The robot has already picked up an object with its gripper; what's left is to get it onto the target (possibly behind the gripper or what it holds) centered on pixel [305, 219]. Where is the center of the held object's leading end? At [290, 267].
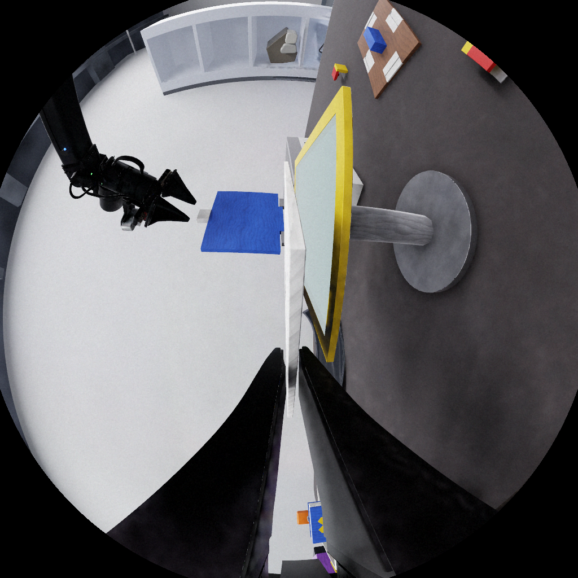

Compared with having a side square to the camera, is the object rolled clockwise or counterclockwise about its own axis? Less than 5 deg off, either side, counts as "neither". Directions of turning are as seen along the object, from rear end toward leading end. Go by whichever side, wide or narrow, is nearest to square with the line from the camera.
clockwise
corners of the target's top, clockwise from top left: [342, 84], [326, 364], [293, 266], [294, 160]
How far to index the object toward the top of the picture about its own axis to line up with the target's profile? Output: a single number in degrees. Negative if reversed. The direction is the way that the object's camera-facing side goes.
18
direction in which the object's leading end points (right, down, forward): [1.00, -0.01, 0.02]
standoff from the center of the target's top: 10.9 mm
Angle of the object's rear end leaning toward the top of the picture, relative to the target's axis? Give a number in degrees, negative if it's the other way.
0
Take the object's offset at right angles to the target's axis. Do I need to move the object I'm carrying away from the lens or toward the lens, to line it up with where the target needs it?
I need to move it away from the lens.
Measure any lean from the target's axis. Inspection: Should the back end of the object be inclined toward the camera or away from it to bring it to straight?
The back end should be inclined 3° toward the camera.
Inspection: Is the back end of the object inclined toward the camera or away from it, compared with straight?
The back end is inclined 3° away from the camera.
